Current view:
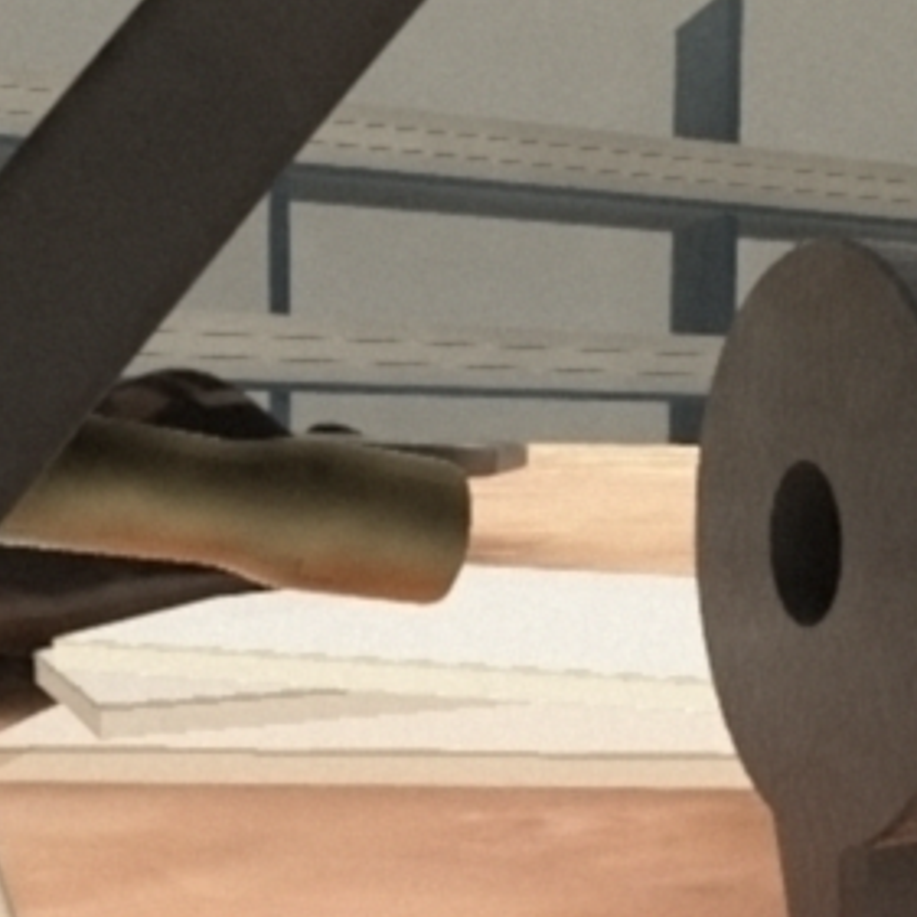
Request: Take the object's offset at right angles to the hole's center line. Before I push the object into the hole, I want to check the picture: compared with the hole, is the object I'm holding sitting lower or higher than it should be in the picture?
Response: higher
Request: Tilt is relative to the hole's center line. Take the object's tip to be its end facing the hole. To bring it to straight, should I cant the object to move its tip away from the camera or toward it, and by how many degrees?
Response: Tip toward the camera, 8.8°
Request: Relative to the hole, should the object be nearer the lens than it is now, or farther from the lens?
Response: Nearer
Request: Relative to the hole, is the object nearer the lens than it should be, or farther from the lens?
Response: Farther
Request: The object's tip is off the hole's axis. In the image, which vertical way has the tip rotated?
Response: Down
